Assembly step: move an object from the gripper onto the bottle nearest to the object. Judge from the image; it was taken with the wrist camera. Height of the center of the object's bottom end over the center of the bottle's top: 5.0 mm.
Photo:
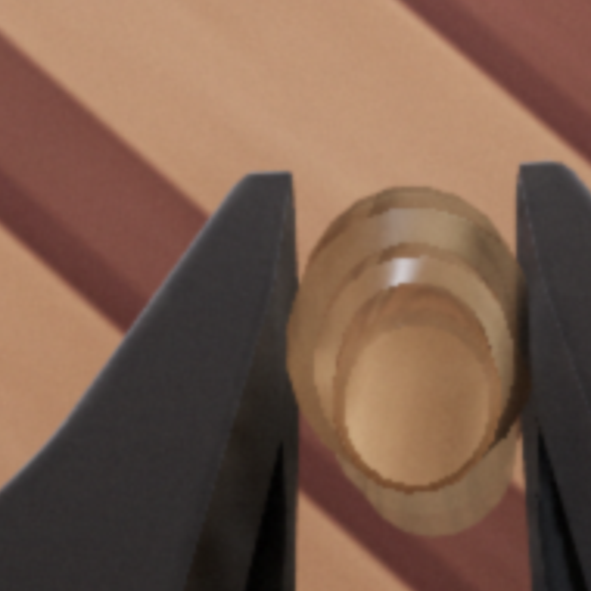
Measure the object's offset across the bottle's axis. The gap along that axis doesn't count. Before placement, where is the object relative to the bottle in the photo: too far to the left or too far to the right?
It's too far to the left.
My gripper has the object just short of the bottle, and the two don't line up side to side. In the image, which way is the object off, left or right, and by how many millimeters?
Left, 1.9 mm
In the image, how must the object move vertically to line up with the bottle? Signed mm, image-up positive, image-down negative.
-9.3 mm
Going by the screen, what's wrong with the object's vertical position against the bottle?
It's high
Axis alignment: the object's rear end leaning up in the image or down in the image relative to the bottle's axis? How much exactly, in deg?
up, 2°
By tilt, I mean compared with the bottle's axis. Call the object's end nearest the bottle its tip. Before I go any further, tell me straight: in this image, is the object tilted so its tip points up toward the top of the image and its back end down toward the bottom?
No
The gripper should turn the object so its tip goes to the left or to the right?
So the tip goes to the left.
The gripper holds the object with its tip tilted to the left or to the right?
The tip is tilted to the right.
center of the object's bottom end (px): (410, 304)
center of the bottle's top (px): (436, 445)
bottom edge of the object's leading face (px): (409, 428)
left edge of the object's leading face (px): (297, 305)
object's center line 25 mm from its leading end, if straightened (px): (434, 401)
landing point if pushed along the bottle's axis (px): (407, 290)
